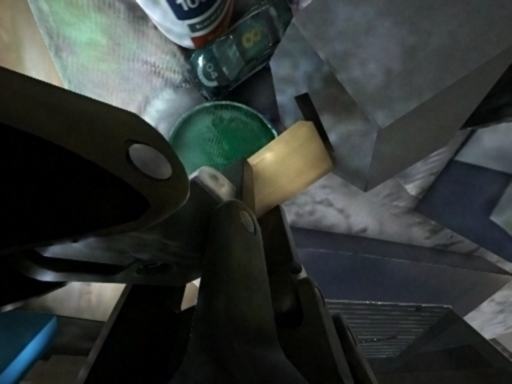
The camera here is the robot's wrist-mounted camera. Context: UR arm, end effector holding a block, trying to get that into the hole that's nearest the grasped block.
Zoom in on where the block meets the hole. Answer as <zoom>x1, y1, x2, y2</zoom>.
<zoom>200, 60, 360, 220</zoom>
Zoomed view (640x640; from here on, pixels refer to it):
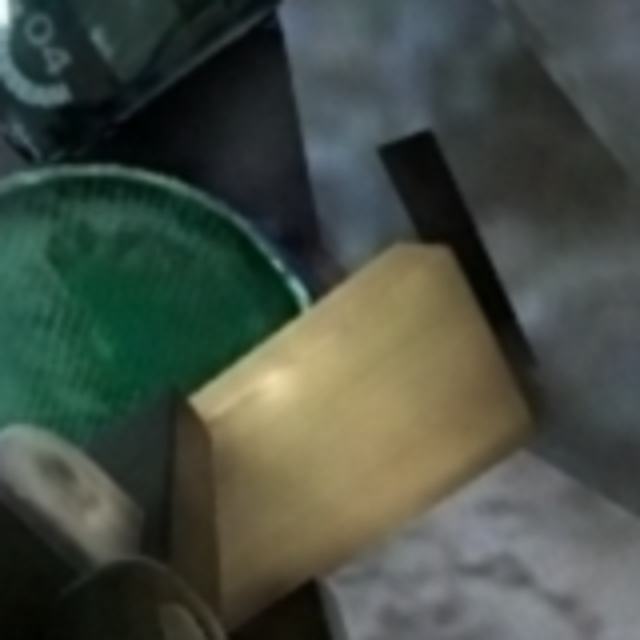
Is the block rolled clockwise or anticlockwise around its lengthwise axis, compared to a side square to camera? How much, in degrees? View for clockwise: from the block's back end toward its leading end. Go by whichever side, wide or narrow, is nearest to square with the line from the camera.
24° clockwise
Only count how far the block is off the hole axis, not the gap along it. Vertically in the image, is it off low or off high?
Low
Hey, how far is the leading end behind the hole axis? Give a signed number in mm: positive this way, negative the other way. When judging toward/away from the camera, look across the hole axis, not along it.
4.7
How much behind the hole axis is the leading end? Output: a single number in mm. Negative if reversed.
4.7
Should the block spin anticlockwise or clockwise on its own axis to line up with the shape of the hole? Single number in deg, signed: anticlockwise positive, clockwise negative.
1
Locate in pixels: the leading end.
[470, 336]
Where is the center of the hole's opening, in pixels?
[455, 256]
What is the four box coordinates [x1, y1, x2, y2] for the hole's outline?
[375, 127, 541, 371]
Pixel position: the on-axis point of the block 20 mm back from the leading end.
[330, 435]
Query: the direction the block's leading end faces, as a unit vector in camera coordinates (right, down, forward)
[0.81, -0.56, -0.17]
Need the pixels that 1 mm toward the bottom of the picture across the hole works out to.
9.2
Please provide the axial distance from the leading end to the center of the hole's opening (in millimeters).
1.7
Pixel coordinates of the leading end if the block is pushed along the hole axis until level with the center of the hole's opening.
[483, 327]
